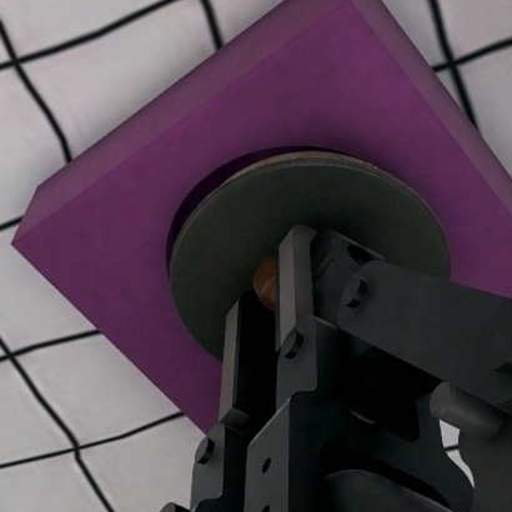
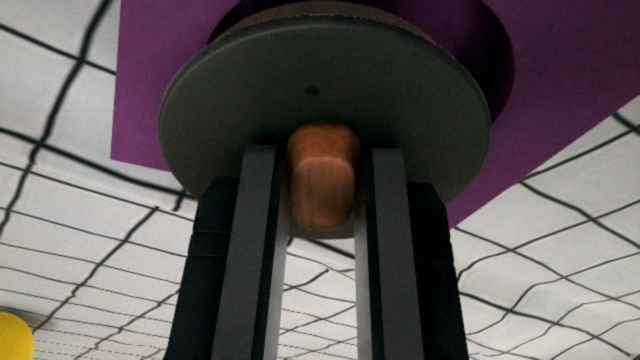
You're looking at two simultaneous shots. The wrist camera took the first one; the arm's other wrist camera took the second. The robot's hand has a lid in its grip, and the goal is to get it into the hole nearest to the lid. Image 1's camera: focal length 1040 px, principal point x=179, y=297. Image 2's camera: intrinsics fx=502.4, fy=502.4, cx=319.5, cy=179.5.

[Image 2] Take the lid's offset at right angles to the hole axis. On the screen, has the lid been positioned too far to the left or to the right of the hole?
It has been positioned too far to the left.
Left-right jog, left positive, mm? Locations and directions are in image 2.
-6.1 mm
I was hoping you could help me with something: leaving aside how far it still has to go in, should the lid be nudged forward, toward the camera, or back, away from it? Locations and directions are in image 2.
forward
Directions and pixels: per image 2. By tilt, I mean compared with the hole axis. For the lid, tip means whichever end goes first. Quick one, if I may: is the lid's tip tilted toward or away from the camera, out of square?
Away
